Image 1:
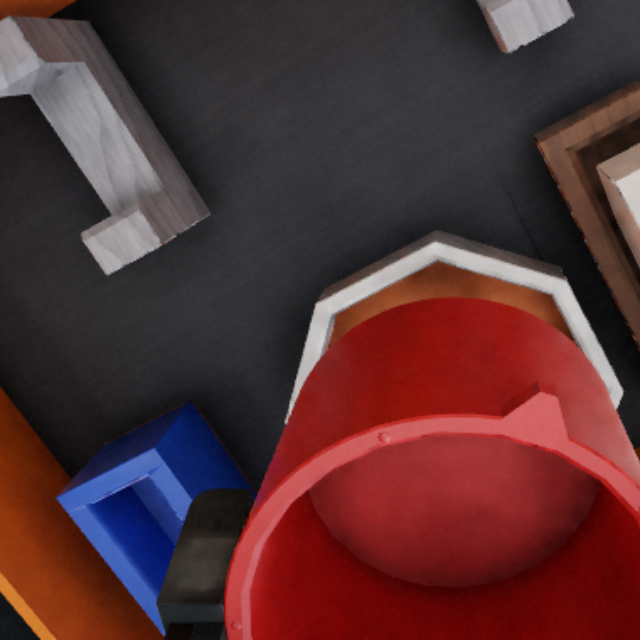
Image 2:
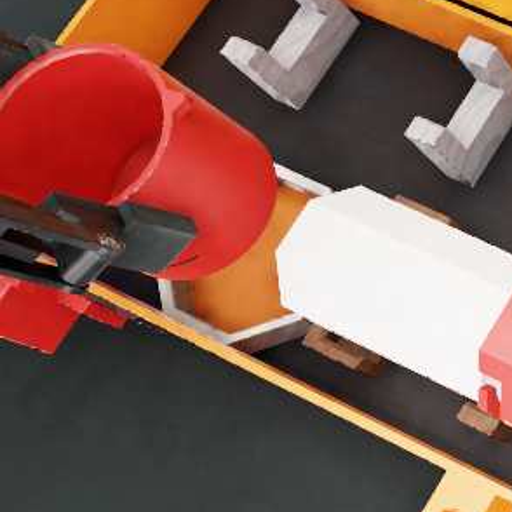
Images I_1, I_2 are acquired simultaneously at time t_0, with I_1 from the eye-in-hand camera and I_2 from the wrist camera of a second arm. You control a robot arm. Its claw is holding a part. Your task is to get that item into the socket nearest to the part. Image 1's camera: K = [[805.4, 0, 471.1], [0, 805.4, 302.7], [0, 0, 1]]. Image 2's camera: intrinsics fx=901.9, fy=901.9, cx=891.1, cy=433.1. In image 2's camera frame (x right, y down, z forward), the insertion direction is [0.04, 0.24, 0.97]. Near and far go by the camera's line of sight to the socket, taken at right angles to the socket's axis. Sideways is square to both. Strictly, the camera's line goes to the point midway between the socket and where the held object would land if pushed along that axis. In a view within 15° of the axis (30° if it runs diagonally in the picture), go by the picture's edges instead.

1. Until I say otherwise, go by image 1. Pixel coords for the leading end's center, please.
[454, 452]
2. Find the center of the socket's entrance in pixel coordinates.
[453, 408]
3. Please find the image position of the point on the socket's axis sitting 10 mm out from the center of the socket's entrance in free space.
[452, 429]
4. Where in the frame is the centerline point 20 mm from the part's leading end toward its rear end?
[455, 519]
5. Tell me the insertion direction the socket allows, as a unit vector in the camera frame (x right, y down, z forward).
[0.00, -0.30, 0.95]
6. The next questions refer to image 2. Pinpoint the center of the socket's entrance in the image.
[246, 250]
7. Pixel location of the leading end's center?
[194, 199]
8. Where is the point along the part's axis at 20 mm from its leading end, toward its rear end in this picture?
[141, 169]
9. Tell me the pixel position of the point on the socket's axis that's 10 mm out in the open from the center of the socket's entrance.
[225, 237]
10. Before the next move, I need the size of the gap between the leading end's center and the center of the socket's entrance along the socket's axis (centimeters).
3.09
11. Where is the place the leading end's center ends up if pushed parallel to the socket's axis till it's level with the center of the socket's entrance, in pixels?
[262, 241]
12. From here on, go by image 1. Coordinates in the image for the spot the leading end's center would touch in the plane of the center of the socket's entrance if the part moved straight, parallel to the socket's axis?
[456, 380]
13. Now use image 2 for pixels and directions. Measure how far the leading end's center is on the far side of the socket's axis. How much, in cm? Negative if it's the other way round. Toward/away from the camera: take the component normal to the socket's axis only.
-0.31
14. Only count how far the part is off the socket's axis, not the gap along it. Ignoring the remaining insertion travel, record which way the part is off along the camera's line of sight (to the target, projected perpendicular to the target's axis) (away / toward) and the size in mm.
Toward, 3.1 mm
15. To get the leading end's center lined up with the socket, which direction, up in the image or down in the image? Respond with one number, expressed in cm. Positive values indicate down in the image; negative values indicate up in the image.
0.55
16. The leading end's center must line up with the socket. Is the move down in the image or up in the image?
down
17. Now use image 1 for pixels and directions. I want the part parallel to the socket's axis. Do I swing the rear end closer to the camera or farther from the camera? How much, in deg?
1° closer
